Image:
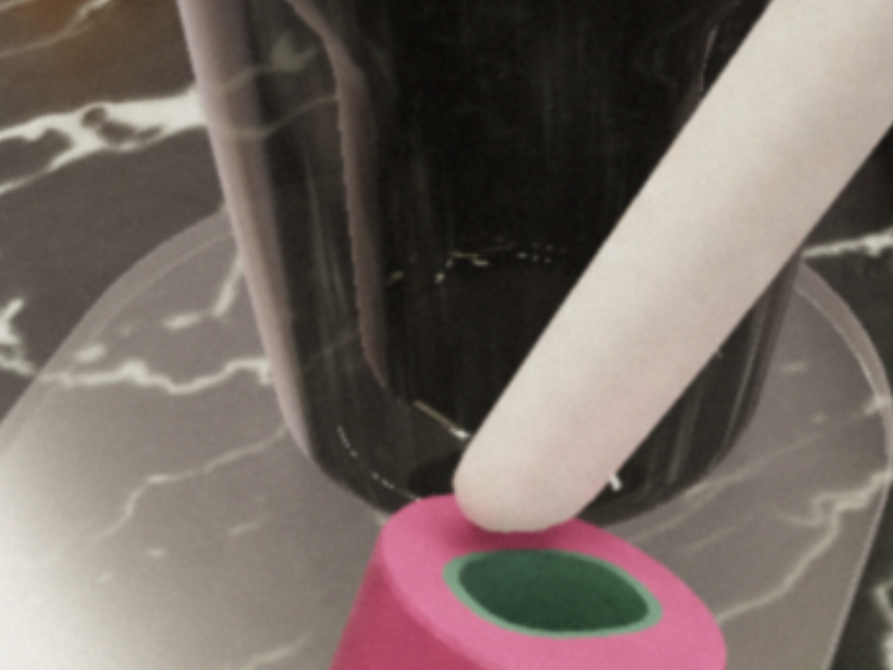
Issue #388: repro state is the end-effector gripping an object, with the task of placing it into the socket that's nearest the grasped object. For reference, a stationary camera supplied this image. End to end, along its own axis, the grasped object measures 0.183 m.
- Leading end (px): [493, 524]
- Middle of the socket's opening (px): [554, 591]
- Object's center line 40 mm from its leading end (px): [799, 108]
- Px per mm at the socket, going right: 12.9
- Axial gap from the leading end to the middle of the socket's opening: 1 mm
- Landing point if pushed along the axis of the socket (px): [487, 540]
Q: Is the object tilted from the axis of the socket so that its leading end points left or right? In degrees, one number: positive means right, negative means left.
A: -12
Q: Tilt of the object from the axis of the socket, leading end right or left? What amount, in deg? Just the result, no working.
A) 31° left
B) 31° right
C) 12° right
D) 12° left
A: D
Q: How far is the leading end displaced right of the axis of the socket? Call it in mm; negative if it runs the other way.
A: -6
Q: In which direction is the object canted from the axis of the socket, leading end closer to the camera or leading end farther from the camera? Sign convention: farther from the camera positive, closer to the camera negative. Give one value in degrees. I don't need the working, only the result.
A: 5
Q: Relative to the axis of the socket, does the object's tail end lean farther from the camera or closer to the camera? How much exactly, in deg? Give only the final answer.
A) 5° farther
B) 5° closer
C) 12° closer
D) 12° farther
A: B
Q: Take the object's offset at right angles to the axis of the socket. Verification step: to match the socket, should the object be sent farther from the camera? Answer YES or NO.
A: NO
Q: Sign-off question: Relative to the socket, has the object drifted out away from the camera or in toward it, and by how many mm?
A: Out away from the camera, 4 mm
